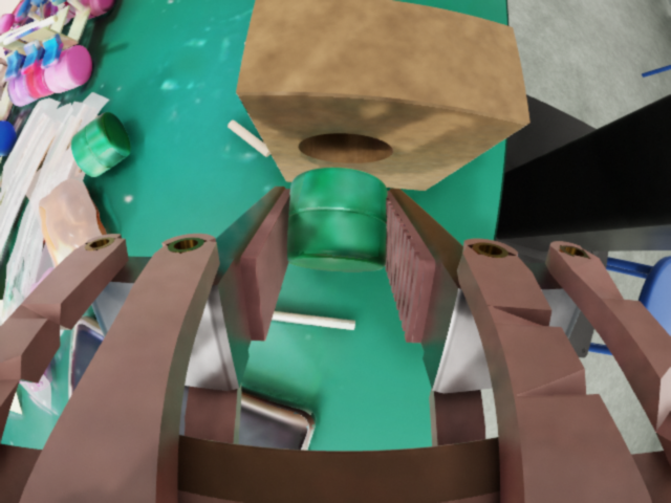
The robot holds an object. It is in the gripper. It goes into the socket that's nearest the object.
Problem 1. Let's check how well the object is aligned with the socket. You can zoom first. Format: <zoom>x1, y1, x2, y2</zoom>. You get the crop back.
<zoom>190, 130, 450, 390</zoom>
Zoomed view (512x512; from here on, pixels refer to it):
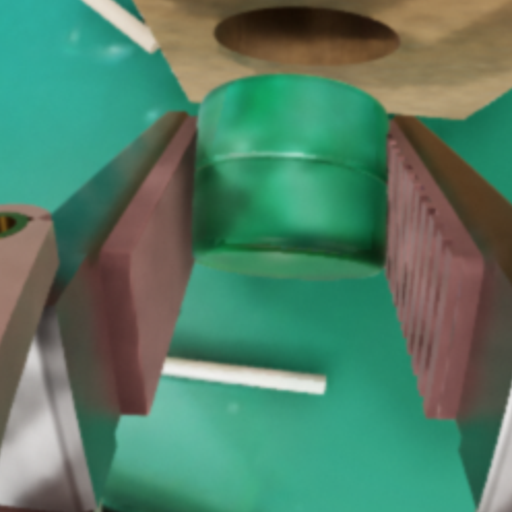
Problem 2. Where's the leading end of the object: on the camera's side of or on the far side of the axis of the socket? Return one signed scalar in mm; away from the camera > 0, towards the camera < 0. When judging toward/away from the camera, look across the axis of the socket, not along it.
-5.6
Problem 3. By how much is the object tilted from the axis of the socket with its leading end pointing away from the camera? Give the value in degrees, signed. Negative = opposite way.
10
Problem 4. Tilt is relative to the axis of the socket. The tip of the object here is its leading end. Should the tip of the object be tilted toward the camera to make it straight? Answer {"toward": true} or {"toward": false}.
{"toward": true}
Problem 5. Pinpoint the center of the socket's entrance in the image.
x=307, y=39
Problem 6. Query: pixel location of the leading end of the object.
x=294, y=110
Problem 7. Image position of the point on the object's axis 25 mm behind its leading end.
x=284, y=258
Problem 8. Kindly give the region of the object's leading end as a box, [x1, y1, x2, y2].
[201, 70, 388, 141]
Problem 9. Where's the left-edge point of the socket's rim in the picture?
x=214, y=36
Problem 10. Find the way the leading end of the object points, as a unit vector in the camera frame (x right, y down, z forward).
[0.07, -0.98, 0.19]
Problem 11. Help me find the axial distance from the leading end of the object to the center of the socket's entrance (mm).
14.5 mm
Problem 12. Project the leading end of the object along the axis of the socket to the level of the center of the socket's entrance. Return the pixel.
x=298, y=29
